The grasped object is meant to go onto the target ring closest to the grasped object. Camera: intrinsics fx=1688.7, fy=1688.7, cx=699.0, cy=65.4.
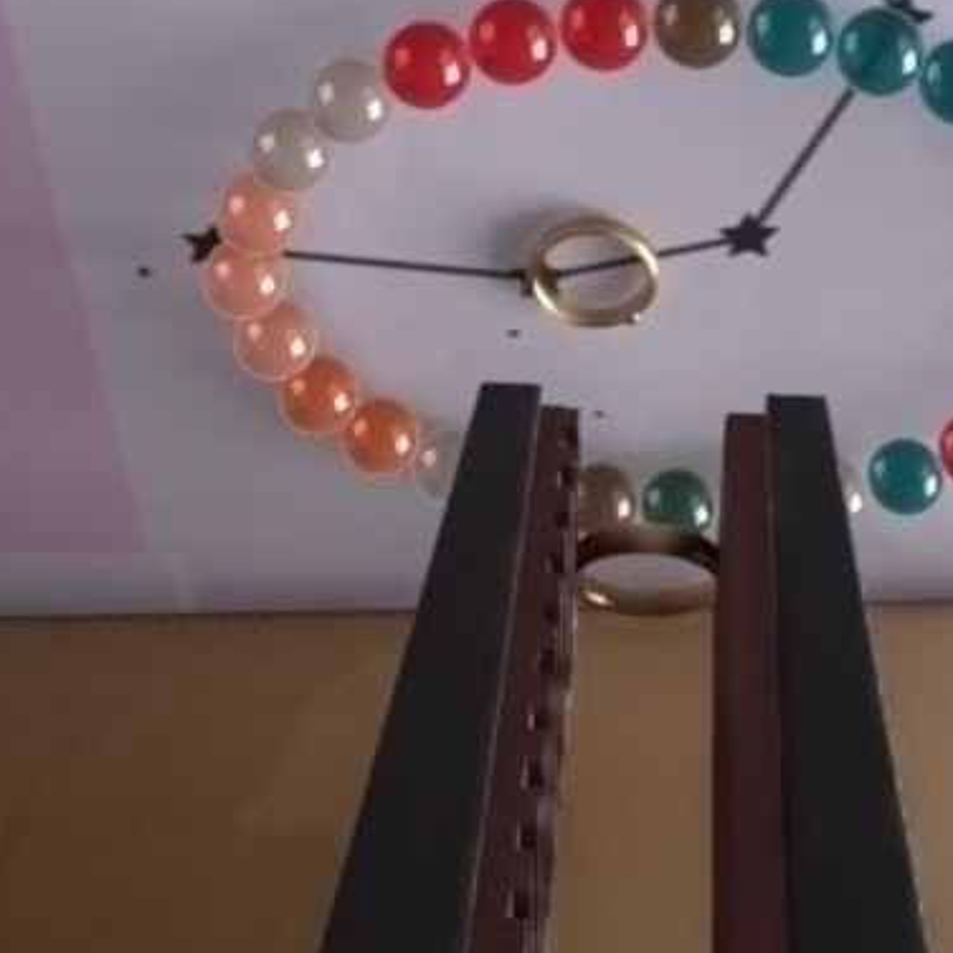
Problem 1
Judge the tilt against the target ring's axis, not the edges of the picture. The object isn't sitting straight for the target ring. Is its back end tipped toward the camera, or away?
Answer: Away

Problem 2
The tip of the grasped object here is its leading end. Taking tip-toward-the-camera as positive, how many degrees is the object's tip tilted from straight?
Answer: 16 degrees

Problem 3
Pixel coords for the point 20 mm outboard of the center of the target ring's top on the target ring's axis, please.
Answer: [583, 438]

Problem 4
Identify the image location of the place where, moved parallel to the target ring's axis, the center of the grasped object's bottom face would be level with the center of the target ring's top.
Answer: [652, 286]

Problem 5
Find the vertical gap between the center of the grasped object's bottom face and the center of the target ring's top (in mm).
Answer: 32.5

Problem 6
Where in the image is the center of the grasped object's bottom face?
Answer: [643, 557]

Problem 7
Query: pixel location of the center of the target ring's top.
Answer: [595, 284]

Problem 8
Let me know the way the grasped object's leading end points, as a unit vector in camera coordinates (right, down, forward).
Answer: [0.02, -0.75, 0.66]
